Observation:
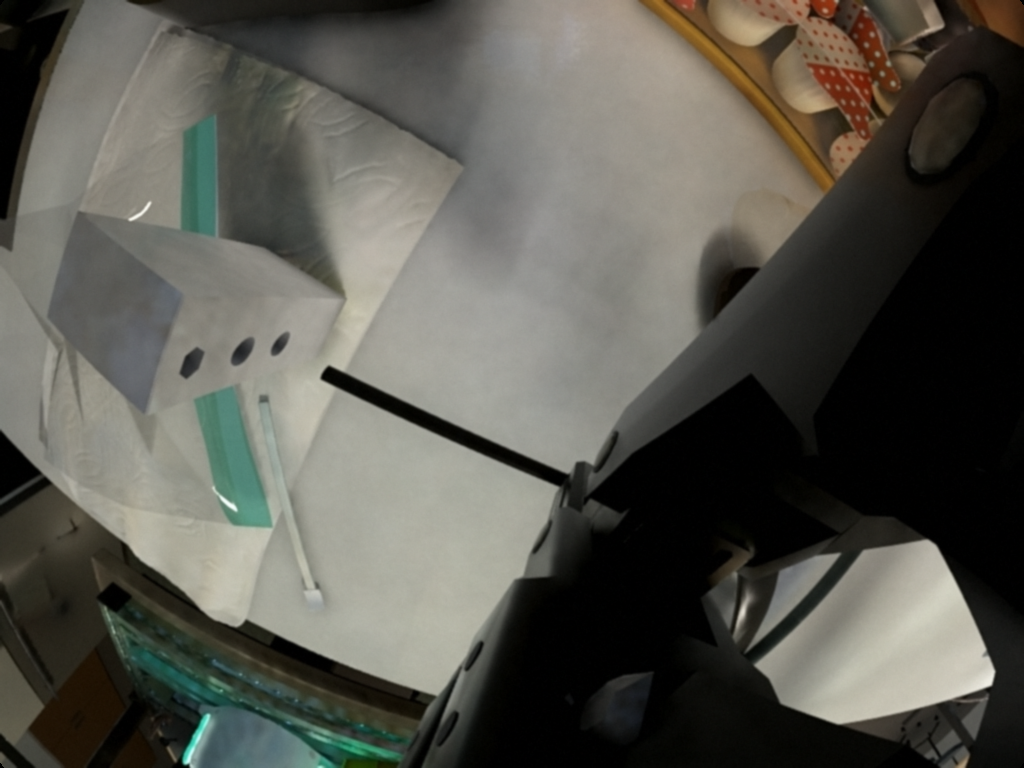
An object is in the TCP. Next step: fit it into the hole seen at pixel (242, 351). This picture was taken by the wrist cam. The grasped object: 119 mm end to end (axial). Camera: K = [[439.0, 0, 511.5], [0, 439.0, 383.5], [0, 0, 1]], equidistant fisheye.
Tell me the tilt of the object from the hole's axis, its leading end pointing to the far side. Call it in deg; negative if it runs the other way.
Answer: -0.6
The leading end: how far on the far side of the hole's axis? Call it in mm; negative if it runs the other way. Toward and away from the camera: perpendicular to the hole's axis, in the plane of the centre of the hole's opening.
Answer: -3.0
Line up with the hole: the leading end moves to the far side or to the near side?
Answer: far side
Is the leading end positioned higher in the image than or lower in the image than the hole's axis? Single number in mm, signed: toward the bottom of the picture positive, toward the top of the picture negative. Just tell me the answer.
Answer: -6.6
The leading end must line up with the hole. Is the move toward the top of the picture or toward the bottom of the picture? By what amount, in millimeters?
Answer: down, 6.6 mm
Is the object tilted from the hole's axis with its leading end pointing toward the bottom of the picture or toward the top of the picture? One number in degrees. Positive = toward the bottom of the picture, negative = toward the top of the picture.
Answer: 5.9
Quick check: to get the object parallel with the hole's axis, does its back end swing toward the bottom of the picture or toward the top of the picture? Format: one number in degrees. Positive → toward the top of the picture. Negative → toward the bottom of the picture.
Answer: -5.9
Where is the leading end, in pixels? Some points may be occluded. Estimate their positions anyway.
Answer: [325, 372]
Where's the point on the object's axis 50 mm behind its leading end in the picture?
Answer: [523, 463]
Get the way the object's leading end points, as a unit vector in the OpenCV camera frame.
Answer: [-0.89, -0.42, -0.15]
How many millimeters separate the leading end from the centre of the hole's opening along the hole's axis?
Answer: 21.9 mm
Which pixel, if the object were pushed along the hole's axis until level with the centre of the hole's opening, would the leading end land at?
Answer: [253, 325]
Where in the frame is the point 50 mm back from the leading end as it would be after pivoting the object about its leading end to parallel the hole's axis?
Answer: [513, 483]
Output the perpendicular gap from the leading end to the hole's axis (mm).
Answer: 7.2 mm
